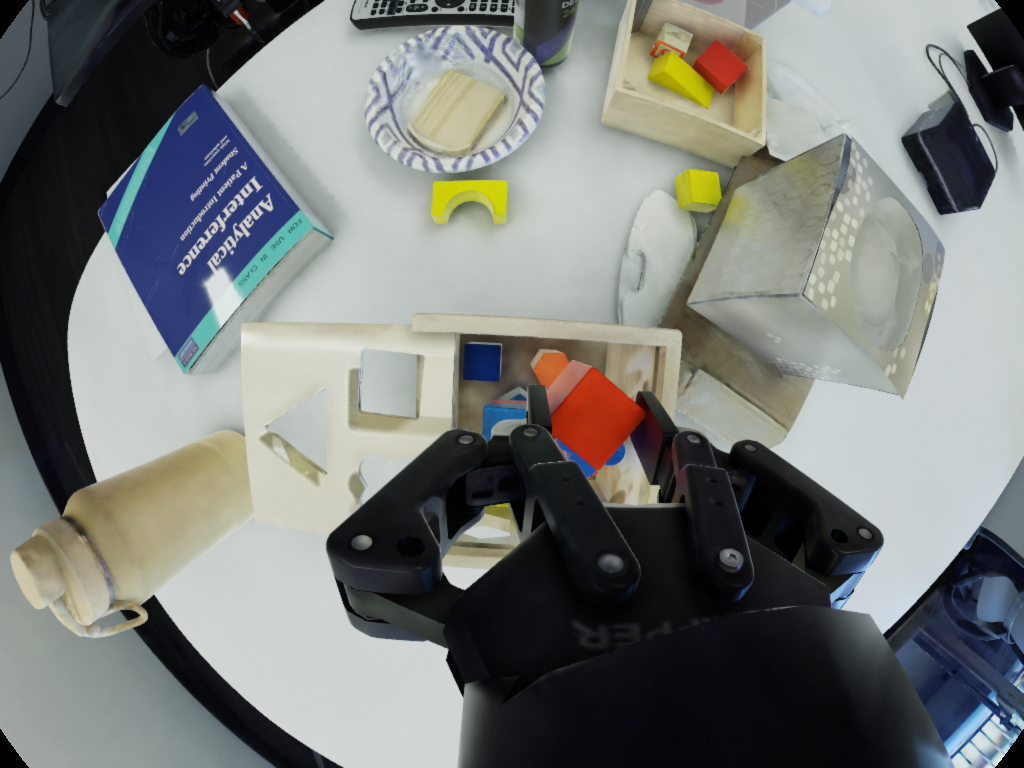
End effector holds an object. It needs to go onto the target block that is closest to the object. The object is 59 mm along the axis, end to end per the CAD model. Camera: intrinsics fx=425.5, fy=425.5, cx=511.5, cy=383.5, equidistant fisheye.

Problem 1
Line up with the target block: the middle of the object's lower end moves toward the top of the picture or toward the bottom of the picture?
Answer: Up

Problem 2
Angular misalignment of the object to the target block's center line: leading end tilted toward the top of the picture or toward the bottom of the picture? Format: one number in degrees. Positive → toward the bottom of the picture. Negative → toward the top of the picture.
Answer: 2

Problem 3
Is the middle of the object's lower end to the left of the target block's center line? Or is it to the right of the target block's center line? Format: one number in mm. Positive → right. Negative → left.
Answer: 3.8

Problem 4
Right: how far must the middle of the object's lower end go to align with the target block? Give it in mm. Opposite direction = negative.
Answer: -3.8
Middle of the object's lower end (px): [575, 398]
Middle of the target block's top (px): [553, 370]
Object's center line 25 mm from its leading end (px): [583, 406]
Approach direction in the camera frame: [0.00, -0.13, 0.99]

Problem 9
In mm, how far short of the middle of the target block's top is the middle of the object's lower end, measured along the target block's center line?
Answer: Hard to tell when looking along the axis: about 62 to 92 mm. A look from the side would settle it.
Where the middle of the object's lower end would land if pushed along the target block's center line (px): [559, 380]
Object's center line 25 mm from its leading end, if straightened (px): [583, 407]
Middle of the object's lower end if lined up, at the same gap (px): [568, 385]
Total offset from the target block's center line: 7.6 mm
